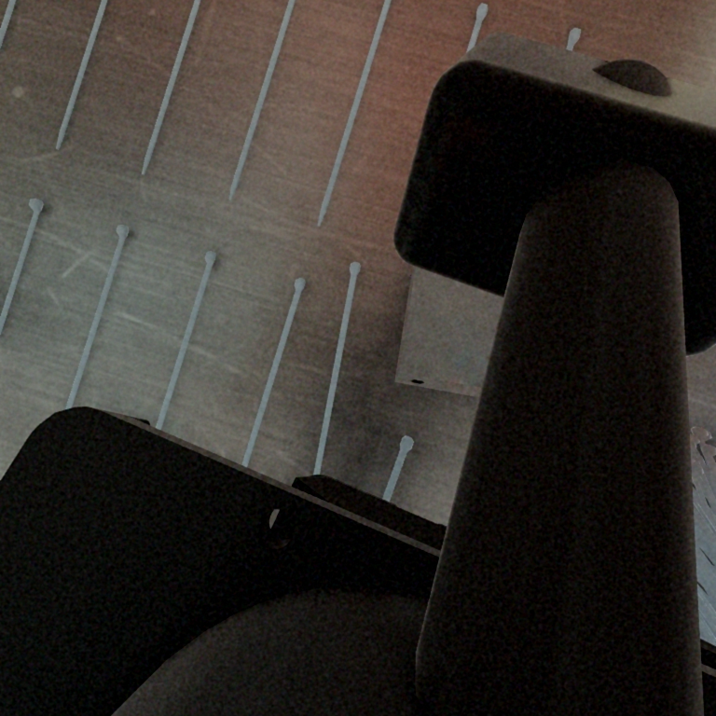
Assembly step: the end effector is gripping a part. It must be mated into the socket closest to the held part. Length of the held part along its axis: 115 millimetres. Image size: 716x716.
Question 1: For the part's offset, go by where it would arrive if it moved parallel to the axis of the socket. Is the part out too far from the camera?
Yes

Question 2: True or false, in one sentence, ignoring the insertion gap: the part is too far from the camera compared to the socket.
True, it is too far from the camera.

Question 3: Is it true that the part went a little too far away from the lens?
Yes

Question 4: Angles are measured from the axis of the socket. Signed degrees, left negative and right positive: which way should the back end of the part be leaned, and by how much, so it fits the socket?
+12°

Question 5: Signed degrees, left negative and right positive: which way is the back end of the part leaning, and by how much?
-12°
